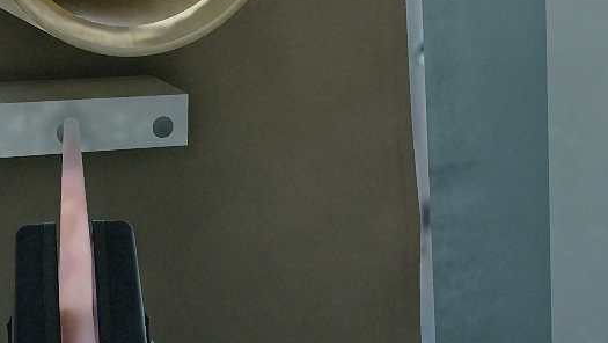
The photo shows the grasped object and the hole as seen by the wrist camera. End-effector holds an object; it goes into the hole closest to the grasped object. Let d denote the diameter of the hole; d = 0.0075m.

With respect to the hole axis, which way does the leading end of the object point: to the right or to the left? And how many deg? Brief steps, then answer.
Leading end at (70, 123)
50 mm back along its center line: (72, 155)
If it were straight, that would be at (114, 157)
The difference has a component of 41.1 px to the left
At about 3.41 px/mm, that's 41.1 / 3.41 = 12.1 mm
Its back end leans asin(12.1 / 50) = 14° that way, so its leading end points to the right
Answer: 14 degrees right
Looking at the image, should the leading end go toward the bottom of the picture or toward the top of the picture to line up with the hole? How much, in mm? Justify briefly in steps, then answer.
Leading end at (70, 123), hole at (67, 132)
Gap along the axis ≈ 2.9 mm
Pushed straight in, it lands at (68, 122)
Its miss has a component of 10.7 px toward the top of the picture
Scale that way ≈ 2.99 px/mm
Offset = 10.7 / 2.99 = 3.6 mm
Answer: 3.6 mm down
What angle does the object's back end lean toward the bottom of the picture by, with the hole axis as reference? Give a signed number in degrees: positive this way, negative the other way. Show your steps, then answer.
Leading end at (70, 123)
50 mm back along its center line: (72, 155)
If it were straight, that would be at (114, 157)
The difference has a component of 3.5 px toward the top of the picture
At about 3.46 px/mm, that's 3.5 / 3.46 = 1.0 mm
Its back end leans asin(1.0 / 50) = 1° that way, so its leading end points toward the bottom of the picture
Answer: -1
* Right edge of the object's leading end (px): (77, 123)
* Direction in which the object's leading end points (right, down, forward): [-0.09, -0.08, 0.99]
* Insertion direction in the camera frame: [-0.33, -0.10, 0.94]
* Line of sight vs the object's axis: 10 degrees
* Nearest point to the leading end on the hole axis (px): (69, 134)
